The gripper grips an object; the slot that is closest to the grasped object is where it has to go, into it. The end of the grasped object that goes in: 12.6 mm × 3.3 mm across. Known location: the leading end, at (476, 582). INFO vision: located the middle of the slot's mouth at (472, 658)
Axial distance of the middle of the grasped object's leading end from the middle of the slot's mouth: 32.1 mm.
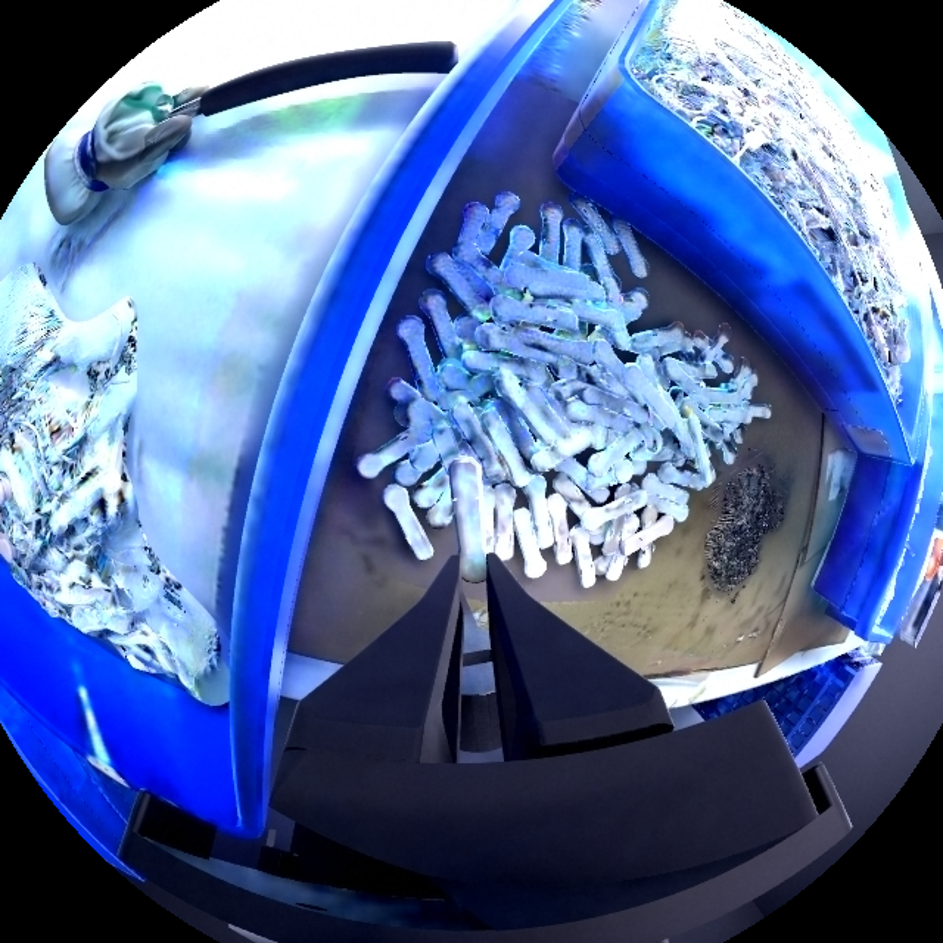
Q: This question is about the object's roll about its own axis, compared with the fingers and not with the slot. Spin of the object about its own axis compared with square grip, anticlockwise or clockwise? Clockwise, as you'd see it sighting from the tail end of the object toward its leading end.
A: clockwise
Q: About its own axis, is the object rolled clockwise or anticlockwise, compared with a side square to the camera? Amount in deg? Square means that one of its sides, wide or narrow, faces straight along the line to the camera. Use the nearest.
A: clockwise, 9°
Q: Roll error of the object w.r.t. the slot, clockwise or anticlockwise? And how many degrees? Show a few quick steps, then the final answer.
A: Across its leading end, its midline runs from (464, 583) to (487, 582)
Matched to the slot, that would run from (464, 584) to (487, 580)
So it's rolled about 16° clockwise
=> clockwise, 16°
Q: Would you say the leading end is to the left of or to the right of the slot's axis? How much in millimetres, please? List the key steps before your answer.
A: Leading end at (476, 582), slot at (472, 658)
Gap along the axis ≈ 32.1 mm
Pushed straight in, it lands at (483, 656)
Its miss has a component of 11.4 px to the right
Scale that way ≈ 2.76 px/mm
Offset = 11.4 / 2.76 = 4.1 mm
=> right, 4.1 mm
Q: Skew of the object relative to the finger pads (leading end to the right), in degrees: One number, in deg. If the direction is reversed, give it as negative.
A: 3
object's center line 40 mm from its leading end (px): (463, 461)
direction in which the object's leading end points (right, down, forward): [0.10, 0.98, 0.20]
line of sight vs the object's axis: 61°
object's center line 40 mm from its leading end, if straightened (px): (464, 461)
